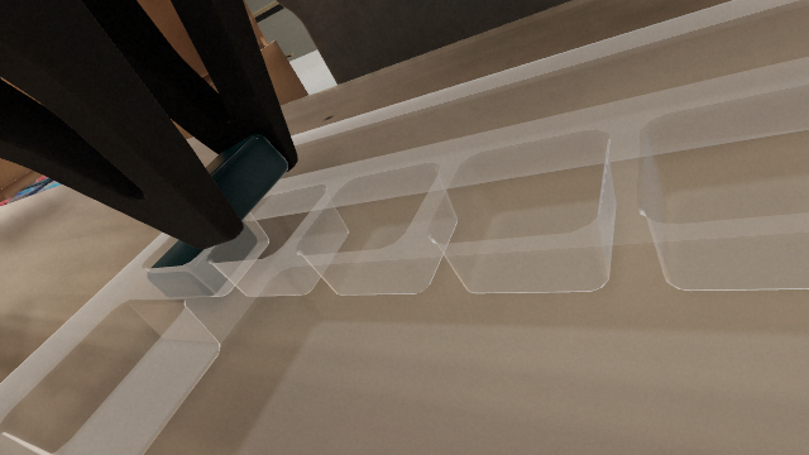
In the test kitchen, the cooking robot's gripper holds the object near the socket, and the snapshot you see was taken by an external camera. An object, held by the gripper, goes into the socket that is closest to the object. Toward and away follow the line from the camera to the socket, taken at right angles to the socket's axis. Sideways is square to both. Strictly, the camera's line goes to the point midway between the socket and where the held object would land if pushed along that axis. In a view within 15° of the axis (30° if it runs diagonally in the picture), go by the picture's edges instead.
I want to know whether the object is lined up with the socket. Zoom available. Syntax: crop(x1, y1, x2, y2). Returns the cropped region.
crop(150, 110, 380, 340)
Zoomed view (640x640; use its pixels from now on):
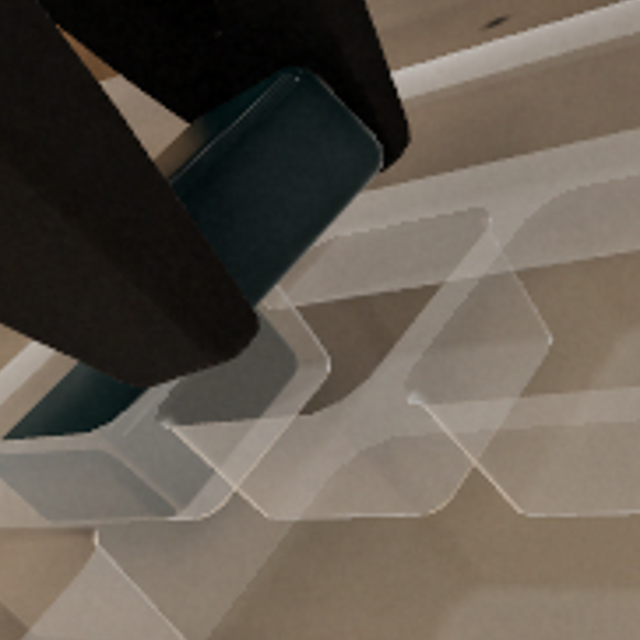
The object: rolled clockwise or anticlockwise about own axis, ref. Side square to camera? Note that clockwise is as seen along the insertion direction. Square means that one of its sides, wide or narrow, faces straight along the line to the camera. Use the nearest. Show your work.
Across its bottom, its midline runs from (168, 366) to (343, 178)
Square to the camera, that would run from (158, 363) to (357, 175)
So it's rolled about 20° anticlockwise
Answer: Anticlockwise
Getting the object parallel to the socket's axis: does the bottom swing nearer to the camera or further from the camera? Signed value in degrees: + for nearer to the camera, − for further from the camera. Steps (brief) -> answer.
If it were straight, the object would be seen about 72° from end-on
It's seen about 79° from end-on
Its tail end leans 79 - 72 = 7° further from the camera, so its bottom points nearer to the camera
Answer: -7
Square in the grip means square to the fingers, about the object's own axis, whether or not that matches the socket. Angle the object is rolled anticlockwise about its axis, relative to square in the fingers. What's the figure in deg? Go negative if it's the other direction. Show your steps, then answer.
Across its bottom, its midline runs from (168, 366) to (343, 178)
Square in the fingers, that would run from (176, 364) to (333, 182)
So it's rolled about 9° clockwise
Answer: -9
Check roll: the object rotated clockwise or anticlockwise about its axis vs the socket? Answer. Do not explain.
Clockwise
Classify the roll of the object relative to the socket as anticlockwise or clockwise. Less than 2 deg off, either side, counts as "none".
Clockwise
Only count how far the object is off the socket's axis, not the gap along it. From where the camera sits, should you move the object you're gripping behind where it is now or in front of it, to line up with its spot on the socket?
In front
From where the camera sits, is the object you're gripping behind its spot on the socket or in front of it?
Behind
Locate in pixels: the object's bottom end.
(260, 267)
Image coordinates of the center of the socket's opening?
(323, 314)
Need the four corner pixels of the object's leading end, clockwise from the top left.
(292, 197), (402, 155), (218, 359), (125, 373)
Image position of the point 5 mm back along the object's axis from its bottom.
(209, 220)
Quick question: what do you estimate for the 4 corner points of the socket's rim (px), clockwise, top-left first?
(310, 243), (503, 204), (341, 409), (141, 426)
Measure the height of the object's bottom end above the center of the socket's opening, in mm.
5.1
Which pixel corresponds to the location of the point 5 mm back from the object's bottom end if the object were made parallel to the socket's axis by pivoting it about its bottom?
(218, 215)
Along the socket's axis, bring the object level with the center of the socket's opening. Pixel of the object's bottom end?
(301, 318)
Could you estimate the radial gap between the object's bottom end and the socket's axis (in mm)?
2.7
